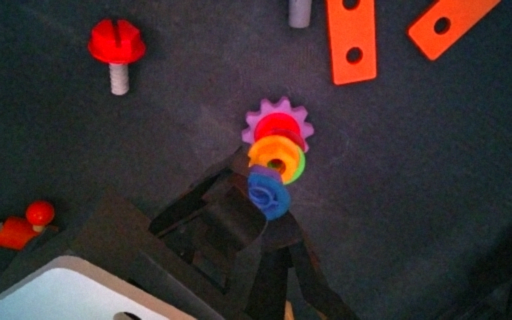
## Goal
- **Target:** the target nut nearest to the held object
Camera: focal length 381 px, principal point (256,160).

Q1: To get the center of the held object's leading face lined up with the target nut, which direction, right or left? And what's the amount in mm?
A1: 10 mm right

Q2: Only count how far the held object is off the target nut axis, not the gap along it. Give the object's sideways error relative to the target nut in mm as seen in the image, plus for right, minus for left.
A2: -10 mm

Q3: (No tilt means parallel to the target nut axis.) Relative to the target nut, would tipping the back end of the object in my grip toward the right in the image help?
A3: Yes

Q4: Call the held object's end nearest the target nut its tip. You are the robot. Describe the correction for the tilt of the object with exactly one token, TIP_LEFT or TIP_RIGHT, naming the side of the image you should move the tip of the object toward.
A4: TIP_LEFT

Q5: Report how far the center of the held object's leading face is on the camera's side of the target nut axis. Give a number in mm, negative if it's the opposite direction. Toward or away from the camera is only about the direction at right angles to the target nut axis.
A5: 9

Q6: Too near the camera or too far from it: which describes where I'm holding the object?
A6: Too near the camera.

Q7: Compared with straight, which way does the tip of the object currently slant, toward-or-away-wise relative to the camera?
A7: Toward the camera

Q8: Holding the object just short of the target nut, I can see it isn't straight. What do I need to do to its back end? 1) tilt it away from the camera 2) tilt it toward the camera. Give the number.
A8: 2
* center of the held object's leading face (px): (261,182)
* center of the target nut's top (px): (275,168)
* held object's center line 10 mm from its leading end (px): (258,195)
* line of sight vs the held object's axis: 43°
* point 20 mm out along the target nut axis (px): (279,184)
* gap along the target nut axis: 29 mm
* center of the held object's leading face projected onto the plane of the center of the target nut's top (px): (257,158)
